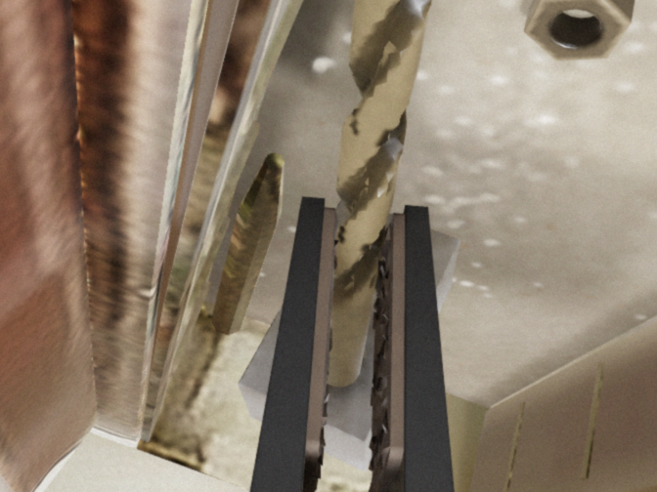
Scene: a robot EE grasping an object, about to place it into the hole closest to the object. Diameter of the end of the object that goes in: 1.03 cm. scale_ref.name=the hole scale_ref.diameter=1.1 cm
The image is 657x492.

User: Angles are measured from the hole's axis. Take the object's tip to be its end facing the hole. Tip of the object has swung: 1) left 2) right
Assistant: 1
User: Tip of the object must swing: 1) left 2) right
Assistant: 2
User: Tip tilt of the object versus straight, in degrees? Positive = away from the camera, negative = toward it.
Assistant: -6°
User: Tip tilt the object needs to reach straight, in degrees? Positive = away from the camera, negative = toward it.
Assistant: +6°
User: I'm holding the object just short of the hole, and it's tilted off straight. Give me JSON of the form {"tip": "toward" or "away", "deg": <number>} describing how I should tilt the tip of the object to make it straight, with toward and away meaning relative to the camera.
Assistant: {"tip": "away", "deg": 6}
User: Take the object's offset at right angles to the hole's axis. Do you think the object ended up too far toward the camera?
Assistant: Yes
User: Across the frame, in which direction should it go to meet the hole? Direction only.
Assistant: right
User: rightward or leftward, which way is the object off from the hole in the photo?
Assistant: leftward
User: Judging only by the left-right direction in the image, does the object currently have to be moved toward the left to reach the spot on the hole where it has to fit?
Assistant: No
